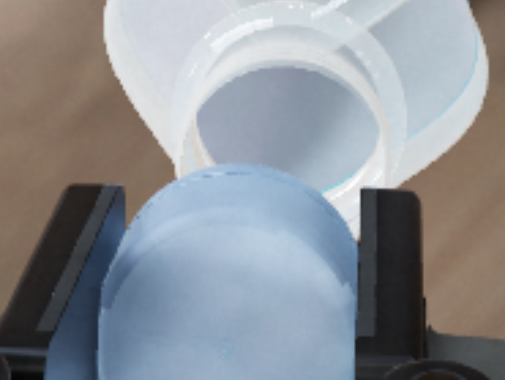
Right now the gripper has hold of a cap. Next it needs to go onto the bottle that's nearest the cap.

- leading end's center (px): (239, 290)
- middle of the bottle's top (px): (283, 165)
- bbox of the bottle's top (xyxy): [175, 58, 391, 270]
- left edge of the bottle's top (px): (175, 150)
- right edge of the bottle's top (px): (391, 179)
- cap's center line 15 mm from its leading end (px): (227, 346)
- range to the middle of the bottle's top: 17.1 cm
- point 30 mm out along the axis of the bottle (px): (270, 279)
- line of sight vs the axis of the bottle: 22°
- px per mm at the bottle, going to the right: 8.1
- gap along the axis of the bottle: 4 mm
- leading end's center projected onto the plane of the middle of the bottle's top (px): (242, 274)
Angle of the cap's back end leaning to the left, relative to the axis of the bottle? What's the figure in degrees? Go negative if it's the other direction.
+2
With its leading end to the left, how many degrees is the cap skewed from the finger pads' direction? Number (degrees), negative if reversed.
+1
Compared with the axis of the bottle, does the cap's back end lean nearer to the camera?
yes
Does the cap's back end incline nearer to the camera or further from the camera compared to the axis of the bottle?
nearer
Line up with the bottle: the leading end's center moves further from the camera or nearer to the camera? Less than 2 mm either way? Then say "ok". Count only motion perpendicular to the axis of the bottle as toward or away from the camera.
nearer
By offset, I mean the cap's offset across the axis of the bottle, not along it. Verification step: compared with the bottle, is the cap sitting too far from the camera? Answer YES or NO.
YES
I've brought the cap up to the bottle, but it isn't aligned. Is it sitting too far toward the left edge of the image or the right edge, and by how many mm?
The left edge, 3 mm
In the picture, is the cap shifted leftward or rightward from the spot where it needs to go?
It's shifted leftward.
